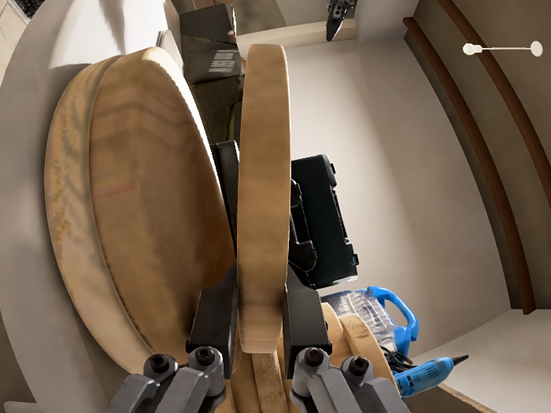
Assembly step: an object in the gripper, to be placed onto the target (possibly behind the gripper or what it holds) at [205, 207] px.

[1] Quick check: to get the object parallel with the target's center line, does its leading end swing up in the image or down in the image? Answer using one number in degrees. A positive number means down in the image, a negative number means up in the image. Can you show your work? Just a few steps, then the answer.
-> Leading end at (248, 198)
10 mm back along its center line: (262, 198)
If it were straight, that would be at (262, 194)
The difference has a component of 3.7 px down in the image
At about 1.45 px/mm, that's 3.7 / 1.45 = 2.6 mm
Its tail end leans asin(2.6 / 10) = 15° that way, so its leading end points up in the image
So: 15
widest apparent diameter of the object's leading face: 306 px
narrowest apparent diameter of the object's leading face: 15 px
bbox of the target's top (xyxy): [134, 46, 244, 374]
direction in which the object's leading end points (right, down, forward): [-1.00, -0.03, -0.01]
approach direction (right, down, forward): [-0.97, 0.23, -0.01]
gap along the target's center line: 26.9 mm
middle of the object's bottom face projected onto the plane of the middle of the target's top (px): (210, 206)
